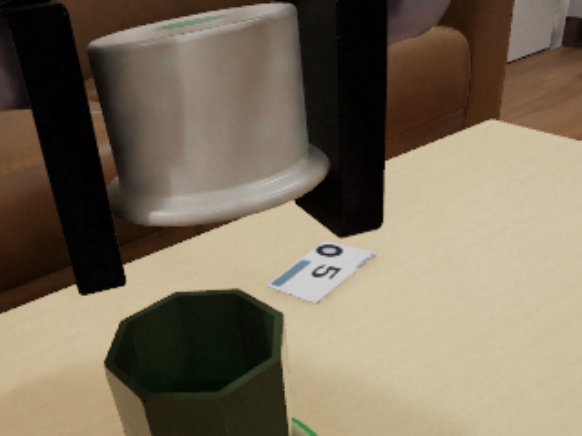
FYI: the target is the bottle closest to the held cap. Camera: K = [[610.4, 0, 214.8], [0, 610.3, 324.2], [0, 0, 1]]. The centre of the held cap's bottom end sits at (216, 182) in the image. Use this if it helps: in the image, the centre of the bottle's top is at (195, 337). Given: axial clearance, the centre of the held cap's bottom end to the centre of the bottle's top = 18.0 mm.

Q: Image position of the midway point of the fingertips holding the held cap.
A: (221, 242)
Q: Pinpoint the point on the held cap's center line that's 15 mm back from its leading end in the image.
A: (199, 85)
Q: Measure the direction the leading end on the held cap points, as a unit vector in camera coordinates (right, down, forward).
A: [0.17, 0.85, 0.50]
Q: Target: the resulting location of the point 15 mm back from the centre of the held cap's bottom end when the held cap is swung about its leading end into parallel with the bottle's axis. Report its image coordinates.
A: (201, 86)
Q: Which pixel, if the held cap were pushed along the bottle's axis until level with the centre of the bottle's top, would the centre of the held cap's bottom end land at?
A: (230, 277)
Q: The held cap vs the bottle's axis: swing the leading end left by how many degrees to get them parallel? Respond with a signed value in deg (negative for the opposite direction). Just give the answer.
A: +1
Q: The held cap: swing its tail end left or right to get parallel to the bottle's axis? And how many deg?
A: 1° right
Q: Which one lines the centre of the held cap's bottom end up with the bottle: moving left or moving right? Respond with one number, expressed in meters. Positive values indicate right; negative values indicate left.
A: -0.007
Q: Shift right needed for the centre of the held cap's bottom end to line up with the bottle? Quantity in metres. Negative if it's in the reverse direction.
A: -0.007
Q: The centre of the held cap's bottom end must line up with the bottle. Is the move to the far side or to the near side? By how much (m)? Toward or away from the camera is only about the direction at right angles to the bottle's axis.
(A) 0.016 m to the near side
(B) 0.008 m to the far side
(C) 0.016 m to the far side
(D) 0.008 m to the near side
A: A
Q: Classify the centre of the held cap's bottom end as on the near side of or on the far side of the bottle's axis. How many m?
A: 0.016 m to the far side
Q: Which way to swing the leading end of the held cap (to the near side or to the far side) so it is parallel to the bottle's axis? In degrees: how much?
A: 5° to the far side
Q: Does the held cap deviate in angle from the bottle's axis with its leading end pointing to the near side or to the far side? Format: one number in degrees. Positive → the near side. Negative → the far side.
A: +5
